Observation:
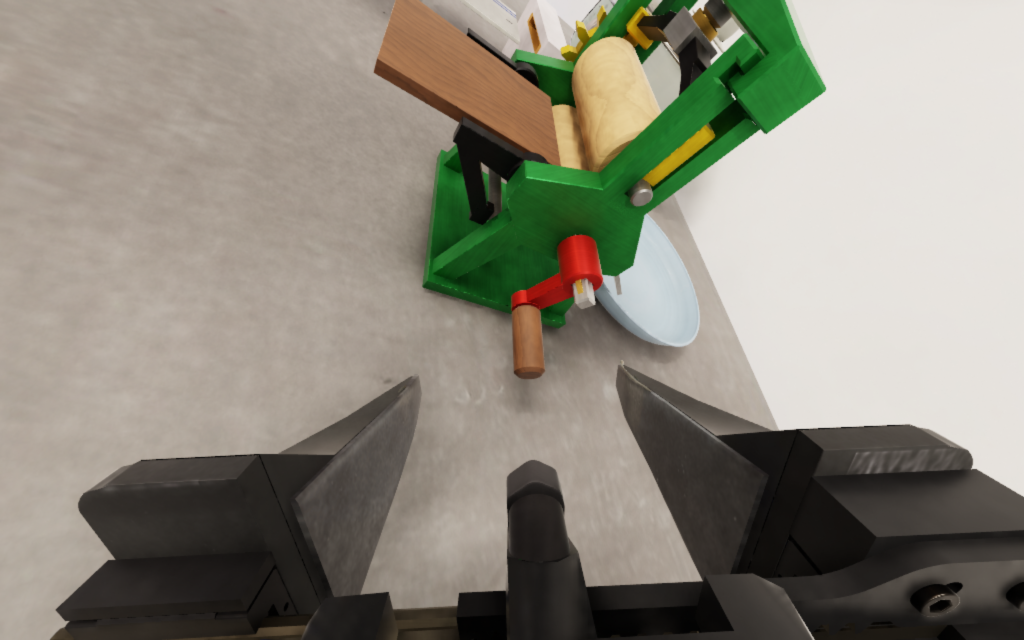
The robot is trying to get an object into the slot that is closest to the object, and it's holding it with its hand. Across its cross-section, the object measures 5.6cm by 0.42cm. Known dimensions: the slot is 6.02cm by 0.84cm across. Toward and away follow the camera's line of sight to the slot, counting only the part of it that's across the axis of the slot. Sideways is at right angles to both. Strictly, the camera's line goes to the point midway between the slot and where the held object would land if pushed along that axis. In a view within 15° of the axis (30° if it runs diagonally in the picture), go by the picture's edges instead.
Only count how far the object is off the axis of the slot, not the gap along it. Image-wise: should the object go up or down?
Up

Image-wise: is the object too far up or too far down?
Too far down

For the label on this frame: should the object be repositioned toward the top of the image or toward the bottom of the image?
Top
